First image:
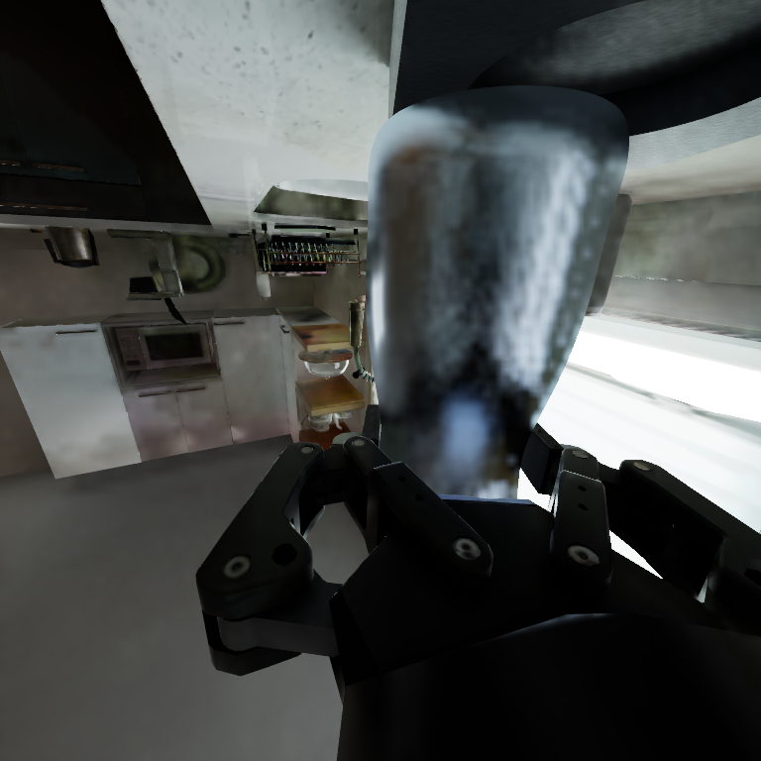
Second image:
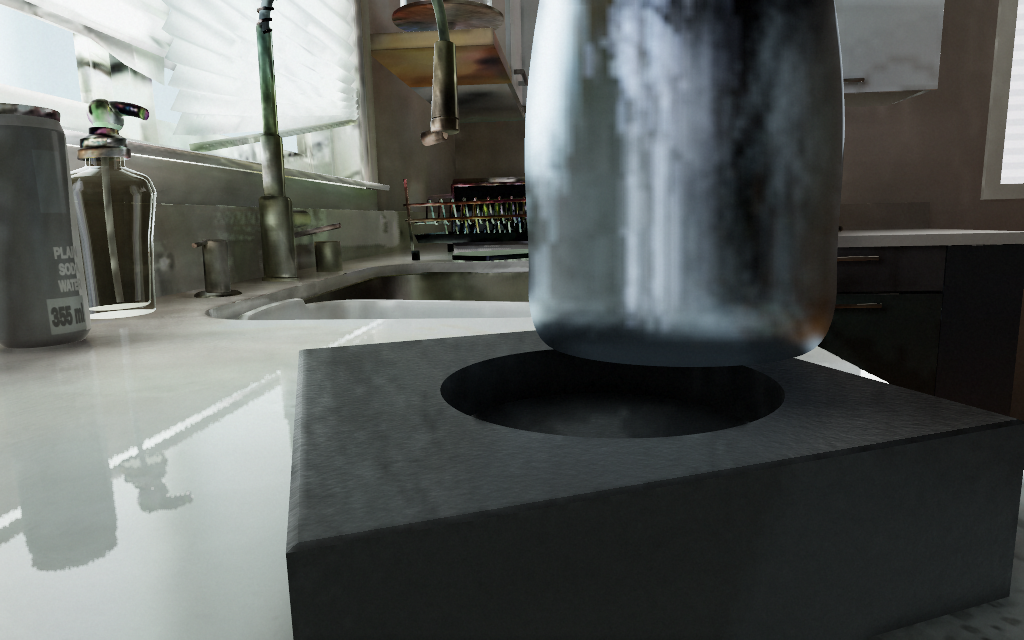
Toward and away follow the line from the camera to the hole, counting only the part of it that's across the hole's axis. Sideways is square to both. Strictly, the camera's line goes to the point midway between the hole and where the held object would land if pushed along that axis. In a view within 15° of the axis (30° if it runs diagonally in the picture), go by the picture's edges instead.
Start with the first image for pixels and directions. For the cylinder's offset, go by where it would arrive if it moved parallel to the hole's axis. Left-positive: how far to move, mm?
-32 mm
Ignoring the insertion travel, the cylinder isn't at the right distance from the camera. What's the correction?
Bring it closer to the camera.
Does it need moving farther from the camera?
No.
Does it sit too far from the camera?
Yes.
